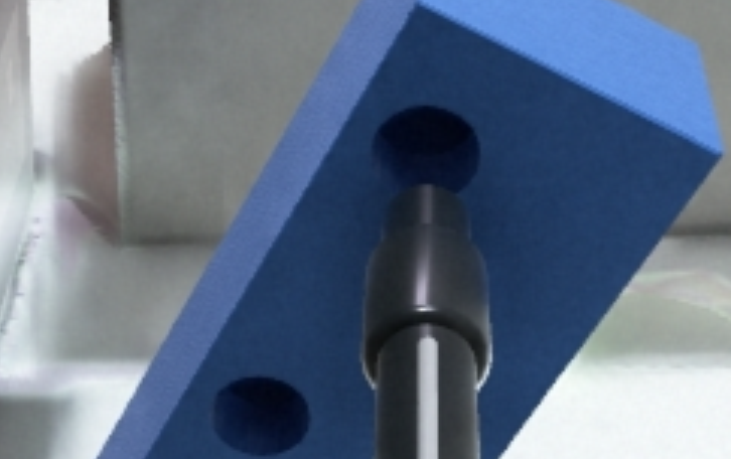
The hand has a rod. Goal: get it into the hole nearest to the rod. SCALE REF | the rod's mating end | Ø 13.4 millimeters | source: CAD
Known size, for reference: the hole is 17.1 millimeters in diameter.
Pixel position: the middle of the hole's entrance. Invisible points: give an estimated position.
[425, 154]
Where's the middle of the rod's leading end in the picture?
[426, 218]
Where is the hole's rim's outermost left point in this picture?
[369, 154]
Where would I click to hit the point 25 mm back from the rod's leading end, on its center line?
[426, 306]
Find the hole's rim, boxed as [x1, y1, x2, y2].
[370, 106, 480, 201]
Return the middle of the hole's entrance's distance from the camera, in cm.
30.2 cm
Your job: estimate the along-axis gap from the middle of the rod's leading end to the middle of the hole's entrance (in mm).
8.5
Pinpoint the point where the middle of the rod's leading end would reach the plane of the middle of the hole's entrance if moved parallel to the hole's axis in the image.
[426, 190]
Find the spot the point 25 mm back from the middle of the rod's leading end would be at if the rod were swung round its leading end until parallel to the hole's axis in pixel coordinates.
[426, 310]
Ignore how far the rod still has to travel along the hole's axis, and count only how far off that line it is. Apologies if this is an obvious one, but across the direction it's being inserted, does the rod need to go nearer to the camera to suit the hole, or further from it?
nearer
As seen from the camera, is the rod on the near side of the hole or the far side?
far
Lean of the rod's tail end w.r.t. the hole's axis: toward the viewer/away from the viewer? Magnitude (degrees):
1.7° toward
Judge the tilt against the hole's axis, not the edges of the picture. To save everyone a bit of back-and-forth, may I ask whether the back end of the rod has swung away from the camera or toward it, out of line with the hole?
Toward
